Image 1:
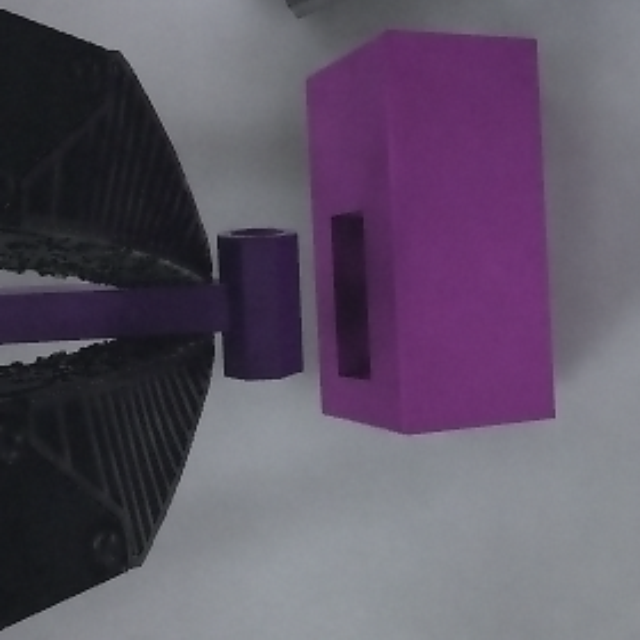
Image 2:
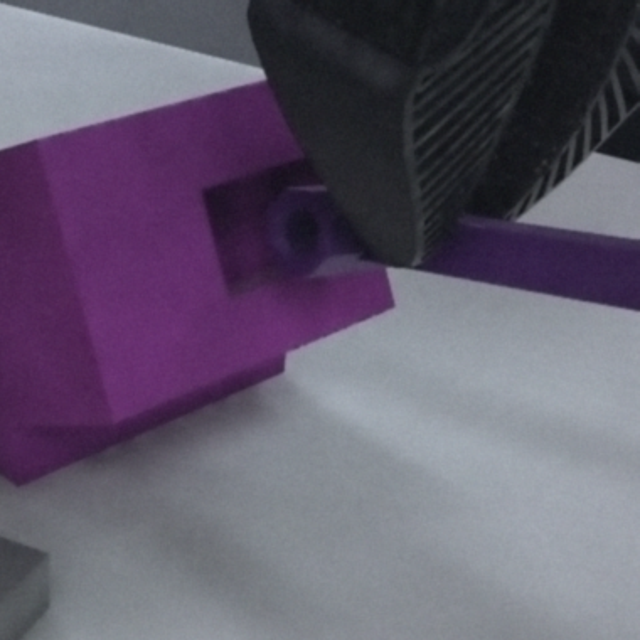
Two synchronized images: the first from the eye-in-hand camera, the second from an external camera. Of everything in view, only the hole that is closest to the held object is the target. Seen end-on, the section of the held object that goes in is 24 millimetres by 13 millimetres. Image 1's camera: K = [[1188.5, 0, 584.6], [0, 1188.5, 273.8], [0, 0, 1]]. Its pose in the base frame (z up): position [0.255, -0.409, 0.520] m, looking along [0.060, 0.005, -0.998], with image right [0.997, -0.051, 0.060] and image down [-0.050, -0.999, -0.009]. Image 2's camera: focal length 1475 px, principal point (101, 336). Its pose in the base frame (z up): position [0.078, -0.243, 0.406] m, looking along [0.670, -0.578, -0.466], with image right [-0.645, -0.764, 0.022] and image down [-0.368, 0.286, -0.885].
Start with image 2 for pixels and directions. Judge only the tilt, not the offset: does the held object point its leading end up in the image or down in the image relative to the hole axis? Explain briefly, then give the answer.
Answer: Leading end at (318, 222)
50 mm back along its center line: (598, 268)
If it were straight, that would be at (588, 177)
The difference has a component of 92.2 px down in the image
At about 7.57 px/mm, that's 92.2 / 7.57 = 12.2 mm
Its back end leans asin(12.2 / 50) = 14° that way, so its leading end points up in the image
Answer: up

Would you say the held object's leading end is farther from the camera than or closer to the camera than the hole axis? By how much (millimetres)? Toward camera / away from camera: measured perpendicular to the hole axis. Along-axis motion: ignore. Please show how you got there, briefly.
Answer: Image 2: leading end at (318, 222), hole at (278, 222)
Image 1: leading end at (300, 300), hole at (350, 295)
Let g be the gap along the axis, d the offset away from image 2's camera, and s the offset downward in image 2
s ≈ 1.0 mm
In image 2 it looks 6.3 mm out along the axis: 0.69 g + 0.72 d = 6.3
In image 1 it looks 0.4 mm across the axis (down is positive): 0.99 d - 0.12 s = 0.4
Solving: g = 8.6 mm, d = 0.5 mm
Answer: farther, 0.5 mm

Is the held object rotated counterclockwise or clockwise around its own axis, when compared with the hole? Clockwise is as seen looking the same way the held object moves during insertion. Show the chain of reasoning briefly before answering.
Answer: Across its leading end, its midline runs from (317, 248) to (320, 196)
Matched to the hole, that would run from (320, 247) to (317, 196)
So it's rolled about 10° clockwise
Answer: clockwise

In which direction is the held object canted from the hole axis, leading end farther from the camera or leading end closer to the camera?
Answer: closer

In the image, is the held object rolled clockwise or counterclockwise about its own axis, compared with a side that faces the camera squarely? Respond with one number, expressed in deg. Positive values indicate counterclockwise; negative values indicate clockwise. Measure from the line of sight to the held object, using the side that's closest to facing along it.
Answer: 10

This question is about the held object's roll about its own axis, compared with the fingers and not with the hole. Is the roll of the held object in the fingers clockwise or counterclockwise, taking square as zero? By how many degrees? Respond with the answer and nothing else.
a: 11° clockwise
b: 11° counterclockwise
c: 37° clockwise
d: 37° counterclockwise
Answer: a
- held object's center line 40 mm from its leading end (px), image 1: (47, 313)
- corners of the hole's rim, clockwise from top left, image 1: (330, 216), (362, 209), (371, 381), (338, 375)
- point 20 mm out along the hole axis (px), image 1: (233, 301)
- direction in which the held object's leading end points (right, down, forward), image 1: [0.96, -0.04, 0.26]
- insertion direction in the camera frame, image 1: [0.87, -0.04, 0.49]
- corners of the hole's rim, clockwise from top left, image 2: (200, 189), (325, 151), (350, 253), (229, 299)
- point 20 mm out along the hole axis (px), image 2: (368, 207)
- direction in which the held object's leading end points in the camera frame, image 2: [-0.63, -0.18, 0.75]
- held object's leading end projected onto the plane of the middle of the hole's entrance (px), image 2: (281, 228)
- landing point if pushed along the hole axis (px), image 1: (348, 298)
